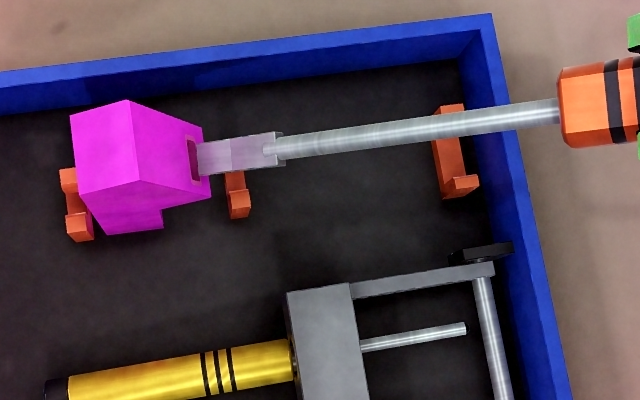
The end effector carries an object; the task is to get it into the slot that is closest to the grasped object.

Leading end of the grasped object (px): (198, 159)
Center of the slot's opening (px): (193, 160)
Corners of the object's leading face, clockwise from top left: (194, 143), (198, 143), (201, 176), (197, 176)
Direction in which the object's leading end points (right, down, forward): [-0.89, 0.09, 0.44]
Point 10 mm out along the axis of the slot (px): (225, 152)
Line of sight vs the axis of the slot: 64.1°
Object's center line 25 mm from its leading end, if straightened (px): (280, 139)
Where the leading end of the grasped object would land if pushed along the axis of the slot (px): (193, 161)
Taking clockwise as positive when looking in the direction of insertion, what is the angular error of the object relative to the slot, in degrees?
-5.3°
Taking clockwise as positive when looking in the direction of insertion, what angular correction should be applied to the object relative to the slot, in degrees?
5.3°
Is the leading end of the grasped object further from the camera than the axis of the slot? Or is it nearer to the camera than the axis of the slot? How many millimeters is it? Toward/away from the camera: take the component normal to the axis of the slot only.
0.3 mm nearer
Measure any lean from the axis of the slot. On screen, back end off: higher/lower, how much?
Lower, 5.3°
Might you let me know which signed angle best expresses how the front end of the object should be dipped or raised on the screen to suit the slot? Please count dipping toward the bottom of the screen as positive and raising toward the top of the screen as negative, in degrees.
+5.3°
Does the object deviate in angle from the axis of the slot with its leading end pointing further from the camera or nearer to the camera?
Further
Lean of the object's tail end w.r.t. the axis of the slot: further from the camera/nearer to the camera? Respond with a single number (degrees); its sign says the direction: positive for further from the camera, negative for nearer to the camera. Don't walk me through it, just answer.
-8.0
